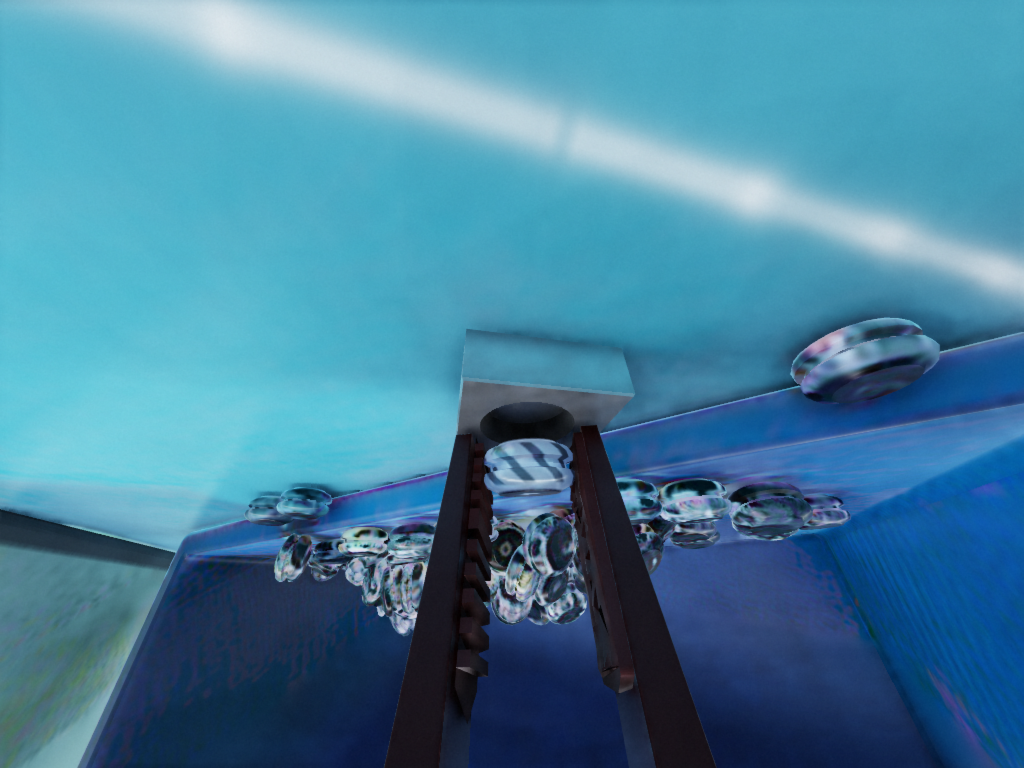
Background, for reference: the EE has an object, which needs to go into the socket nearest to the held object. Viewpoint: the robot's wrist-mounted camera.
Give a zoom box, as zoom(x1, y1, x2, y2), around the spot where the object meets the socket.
zoom(430, 340, 630, 540)
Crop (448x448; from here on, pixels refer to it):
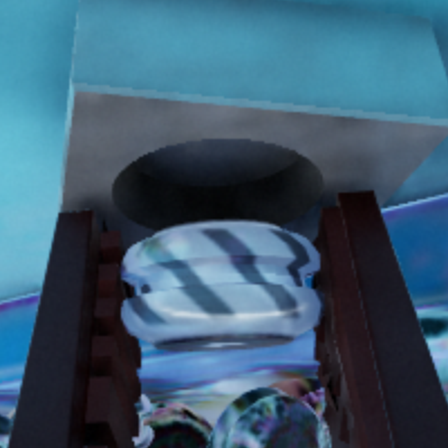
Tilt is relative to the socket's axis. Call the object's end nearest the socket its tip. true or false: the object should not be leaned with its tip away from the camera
false
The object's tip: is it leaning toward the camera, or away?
toward
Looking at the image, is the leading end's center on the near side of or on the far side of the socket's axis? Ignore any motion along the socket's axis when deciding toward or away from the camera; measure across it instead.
Far side
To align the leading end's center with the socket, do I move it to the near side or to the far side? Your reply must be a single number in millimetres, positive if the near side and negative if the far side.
5.7
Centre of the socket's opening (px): (217, 194)
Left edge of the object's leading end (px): (131, 239)
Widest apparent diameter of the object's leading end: 173 px
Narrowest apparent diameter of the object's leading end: 39 px
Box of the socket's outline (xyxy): [111, 138, 323, 238]
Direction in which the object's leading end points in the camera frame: [-0.04, -0.91, 0.41]
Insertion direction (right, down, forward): [-0.02, -0.82, 0.58]
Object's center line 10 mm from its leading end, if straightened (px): (222, 322)
